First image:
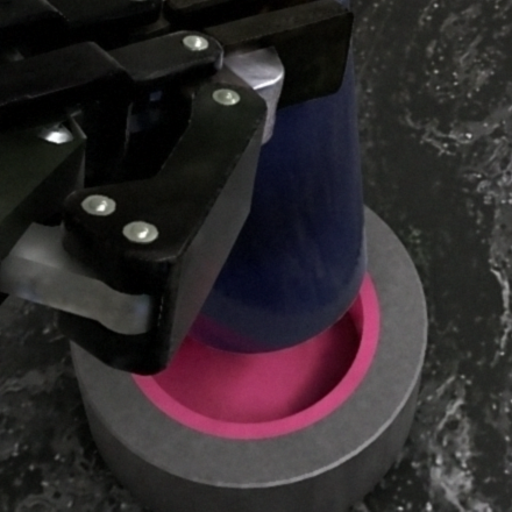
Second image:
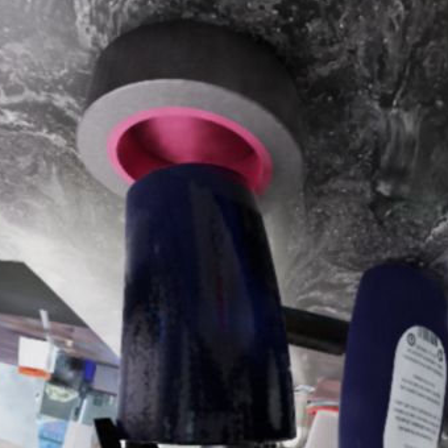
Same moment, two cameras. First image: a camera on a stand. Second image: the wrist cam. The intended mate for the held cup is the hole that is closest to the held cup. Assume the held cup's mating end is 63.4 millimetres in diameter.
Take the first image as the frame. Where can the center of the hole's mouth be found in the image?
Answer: [249, 317]

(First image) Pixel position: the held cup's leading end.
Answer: [264, 272]

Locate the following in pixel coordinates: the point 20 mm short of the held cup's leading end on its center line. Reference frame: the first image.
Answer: [252, 227]

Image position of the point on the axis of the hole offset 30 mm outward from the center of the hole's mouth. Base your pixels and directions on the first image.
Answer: [247, 267]

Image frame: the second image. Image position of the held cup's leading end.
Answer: [189, 195]

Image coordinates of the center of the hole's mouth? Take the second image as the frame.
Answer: [188, 164]

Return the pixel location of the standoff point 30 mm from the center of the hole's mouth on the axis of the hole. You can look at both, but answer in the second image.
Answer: [181, 221]

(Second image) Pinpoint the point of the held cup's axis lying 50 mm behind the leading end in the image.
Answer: [201, 300]

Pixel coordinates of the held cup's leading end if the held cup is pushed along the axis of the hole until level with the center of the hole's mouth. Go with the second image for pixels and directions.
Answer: [192, 178]

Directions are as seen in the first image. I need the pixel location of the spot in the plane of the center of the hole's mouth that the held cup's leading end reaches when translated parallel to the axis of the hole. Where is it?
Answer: [265, 288]

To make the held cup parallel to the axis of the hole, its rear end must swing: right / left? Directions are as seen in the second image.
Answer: left

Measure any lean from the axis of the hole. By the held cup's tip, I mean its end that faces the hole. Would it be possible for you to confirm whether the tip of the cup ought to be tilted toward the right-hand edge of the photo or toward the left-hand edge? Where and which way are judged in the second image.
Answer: It ought to be tilted toward the right-hand edge.

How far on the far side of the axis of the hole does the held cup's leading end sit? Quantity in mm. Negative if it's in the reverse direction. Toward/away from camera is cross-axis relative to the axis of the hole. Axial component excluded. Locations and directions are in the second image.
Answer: 10

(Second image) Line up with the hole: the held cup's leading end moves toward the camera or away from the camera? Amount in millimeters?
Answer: toward, 10 mm

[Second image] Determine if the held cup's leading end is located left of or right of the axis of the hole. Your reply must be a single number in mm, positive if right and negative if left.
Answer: 2

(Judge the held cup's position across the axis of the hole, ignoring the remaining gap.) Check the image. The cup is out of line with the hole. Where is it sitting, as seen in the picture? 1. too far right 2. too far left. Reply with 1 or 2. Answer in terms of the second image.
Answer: 1

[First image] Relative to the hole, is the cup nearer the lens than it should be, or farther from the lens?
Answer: Farther

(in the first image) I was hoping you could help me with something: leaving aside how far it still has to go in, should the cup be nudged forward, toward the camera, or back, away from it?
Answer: forward
